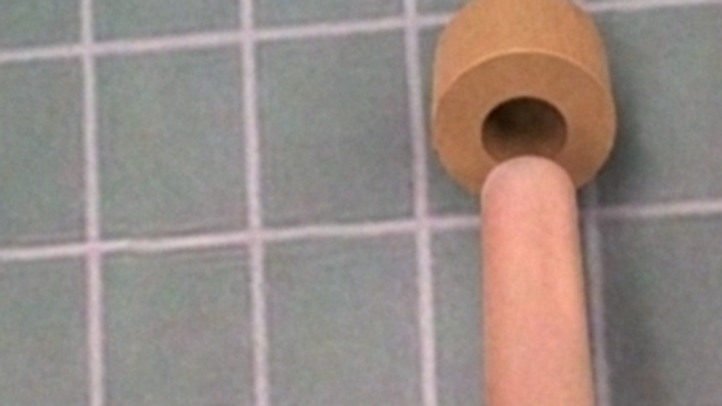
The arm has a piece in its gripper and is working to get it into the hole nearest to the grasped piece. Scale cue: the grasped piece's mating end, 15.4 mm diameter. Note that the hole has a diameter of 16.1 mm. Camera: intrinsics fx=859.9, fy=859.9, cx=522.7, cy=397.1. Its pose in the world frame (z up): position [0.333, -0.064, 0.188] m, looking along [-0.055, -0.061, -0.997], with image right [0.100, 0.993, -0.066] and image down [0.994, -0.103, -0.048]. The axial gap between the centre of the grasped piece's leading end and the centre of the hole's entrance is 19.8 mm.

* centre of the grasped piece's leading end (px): [527, 179]
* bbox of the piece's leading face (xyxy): [487, 149, 566, 207]
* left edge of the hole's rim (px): [480, 137]
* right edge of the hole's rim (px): [567, 131]
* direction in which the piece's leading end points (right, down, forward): [-0.04, -0.86, 0.50]
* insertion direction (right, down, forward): [-0.04, -0.80, 0.59]
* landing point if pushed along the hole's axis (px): [522, 107]
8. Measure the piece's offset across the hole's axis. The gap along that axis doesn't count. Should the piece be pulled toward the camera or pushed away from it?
pushed
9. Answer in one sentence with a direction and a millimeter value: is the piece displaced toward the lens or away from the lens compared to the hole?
It is displaced 5.8 mm toward the lens.
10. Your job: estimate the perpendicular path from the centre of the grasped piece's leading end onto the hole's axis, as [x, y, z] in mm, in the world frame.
[3.2, -0.3, -4.8]
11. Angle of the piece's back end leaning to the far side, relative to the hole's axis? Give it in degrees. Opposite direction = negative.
6
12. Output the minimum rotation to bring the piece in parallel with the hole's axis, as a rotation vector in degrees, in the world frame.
[0, -6, 0]
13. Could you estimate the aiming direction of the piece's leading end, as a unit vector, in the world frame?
[-0.89, 0.02, -0.46]
